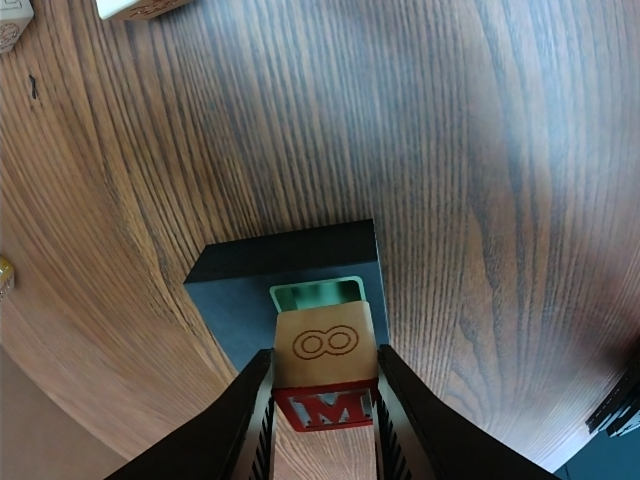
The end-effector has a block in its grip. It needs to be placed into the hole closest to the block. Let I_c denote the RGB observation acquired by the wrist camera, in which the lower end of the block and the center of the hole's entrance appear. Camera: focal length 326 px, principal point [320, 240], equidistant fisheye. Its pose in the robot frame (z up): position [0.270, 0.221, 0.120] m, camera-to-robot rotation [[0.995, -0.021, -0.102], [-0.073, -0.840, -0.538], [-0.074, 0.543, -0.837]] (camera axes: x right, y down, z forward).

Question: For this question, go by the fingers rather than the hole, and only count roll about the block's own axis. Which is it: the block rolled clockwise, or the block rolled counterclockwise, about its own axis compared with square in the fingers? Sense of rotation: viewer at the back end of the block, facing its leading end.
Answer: Counterclockwise
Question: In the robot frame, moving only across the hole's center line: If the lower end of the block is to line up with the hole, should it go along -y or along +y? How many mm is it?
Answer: 5 mm -y
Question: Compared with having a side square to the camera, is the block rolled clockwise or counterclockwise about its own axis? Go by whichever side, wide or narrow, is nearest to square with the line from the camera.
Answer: Counterclockwise
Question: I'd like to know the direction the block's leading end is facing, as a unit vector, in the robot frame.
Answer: [-0.09, 0.01, -1.00]
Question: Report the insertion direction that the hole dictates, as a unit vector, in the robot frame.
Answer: [0.00, 0.00, -1.00]
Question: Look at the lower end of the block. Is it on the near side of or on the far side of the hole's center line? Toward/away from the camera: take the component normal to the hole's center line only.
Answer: Near side
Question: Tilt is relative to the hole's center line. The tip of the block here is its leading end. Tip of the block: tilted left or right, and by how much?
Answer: Left by 5.2°
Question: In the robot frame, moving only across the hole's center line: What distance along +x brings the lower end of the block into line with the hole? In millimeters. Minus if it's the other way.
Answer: -3
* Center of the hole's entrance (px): [323, 314]
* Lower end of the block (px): [329, 334]
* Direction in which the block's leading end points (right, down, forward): [-0.02, -0.55, 0.84]
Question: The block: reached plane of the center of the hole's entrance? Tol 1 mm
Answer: No
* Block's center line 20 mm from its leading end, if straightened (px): [325, 382]
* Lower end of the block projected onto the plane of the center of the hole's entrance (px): [331, 305]
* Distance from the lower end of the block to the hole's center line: 6 mm
